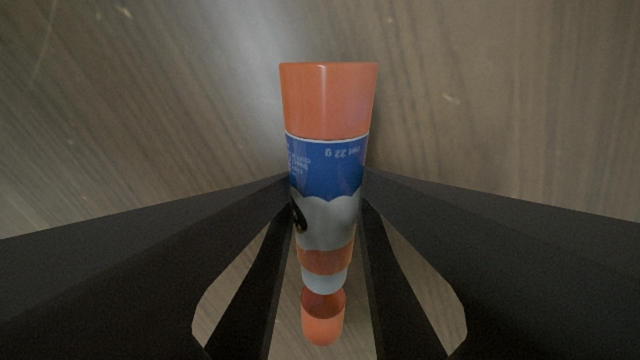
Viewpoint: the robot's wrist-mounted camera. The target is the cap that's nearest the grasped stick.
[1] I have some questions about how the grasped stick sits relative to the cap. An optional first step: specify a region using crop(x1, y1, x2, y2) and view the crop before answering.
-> crop(160, 20, 500, 360)
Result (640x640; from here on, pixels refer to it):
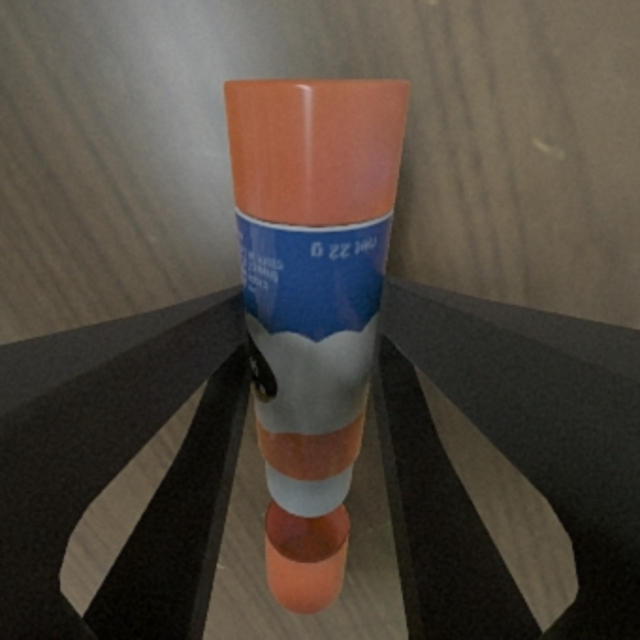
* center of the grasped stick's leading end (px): (308, 473)
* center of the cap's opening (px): (306, 519)
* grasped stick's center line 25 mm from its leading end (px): (309, 414)
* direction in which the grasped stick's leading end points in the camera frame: [0.00, 0.85, 0.53]
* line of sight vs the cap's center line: 37°
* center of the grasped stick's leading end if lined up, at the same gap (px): (308, 464)
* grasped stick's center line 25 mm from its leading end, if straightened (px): (311, 401)
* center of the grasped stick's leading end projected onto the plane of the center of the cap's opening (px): (306, 529)
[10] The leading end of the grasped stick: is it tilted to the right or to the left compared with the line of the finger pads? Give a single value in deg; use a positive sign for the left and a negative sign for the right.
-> 0
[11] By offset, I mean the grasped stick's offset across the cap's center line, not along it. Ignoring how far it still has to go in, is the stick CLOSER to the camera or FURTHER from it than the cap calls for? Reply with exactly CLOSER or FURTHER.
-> CLOSER
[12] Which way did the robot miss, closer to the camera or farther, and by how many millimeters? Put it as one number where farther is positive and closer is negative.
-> -3.4 mm
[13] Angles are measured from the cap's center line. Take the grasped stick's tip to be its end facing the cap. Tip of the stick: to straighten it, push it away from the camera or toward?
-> Toward
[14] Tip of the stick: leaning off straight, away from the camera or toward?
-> Away
